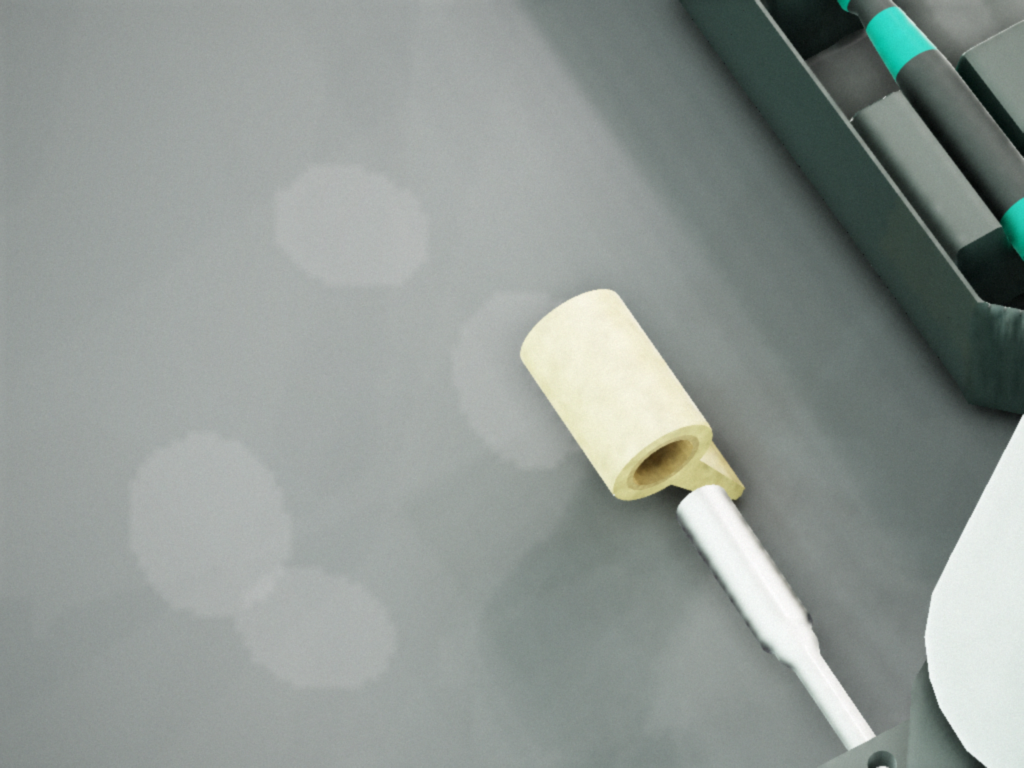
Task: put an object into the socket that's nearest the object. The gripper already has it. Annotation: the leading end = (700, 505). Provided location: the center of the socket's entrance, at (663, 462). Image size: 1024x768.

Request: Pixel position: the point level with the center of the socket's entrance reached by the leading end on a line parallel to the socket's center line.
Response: (671, 463)

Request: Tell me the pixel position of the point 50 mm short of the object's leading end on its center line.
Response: (837, 707)

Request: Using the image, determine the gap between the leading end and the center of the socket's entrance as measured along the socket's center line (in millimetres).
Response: 9.8 mm

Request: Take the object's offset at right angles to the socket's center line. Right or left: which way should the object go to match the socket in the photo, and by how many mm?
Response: Left, 1.2 mm

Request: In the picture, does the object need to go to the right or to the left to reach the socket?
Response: It needs to go to the left.

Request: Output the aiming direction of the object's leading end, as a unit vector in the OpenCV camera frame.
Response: [-0.43, -0.66, 0.62]

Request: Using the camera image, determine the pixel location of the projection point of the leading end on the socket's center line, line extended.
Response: (692, 505)

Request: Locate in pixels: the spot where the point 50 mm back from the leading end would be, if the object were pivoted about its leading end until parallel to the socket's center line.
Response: (855, 729)

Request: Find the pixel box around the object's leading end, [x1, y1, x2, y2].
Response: [675, 484, 725, 526]

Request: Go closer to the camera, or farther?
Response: Closer.

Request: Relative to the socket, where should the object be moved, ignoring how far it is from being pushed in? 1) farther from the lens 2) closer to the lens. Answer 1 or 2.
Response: 2

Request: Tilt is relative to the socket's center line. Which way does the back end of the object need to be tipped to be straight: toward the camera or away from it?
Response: The back end needs to be tipped away from the camera.

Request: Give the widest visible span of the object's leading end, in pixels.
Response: 57 px

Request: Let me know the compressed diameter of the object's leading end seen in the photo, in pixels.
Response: 33 px
